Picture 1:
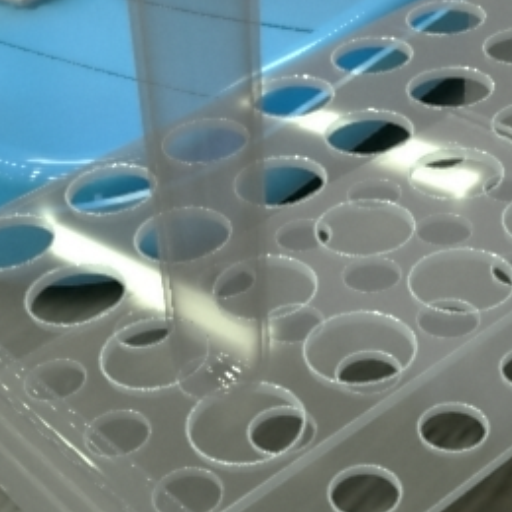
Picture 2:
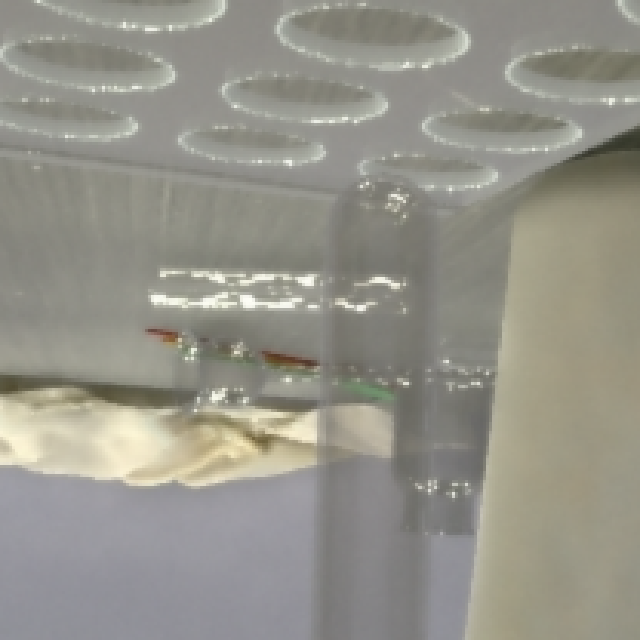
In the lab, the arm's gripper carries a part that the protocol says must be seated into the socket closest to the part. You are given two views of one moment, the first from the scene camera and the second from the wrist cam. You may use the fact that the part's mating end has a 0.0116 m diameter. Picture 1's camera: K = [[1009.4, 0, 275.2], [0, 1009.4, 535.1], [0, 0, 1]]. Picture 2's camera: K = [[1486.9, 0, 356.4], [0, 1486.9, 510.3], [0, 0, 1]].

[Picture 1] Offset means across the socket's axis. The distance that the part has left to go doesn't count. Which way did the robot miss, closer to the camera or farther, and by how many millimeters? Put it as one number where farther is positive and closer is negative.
+4.3 mm
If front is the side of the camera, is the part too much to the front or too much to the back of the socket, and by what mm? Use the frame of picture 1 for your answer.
Too much to the back, 4.3 mm.
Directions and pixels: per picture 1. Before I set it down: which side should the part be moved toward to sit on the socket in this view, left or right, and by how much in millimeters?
Right, 2.2 millimeters
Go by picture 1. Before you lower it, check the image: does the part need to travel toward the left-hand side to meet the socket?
No
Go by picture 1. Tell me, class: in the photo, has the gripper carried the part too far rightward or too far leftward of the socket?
It has carried it too far leftward.
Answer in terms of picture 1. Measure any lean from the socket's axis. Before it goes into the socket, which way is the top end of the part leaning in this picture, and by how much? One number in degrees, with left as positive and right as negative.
-4°
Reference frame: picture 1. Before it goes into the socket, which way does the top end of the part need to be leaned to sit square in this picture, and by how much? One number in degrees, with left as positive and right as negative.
4°
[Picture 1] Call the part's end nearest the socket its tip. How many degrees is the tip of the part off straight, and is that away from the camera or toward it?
3°, toward the camera
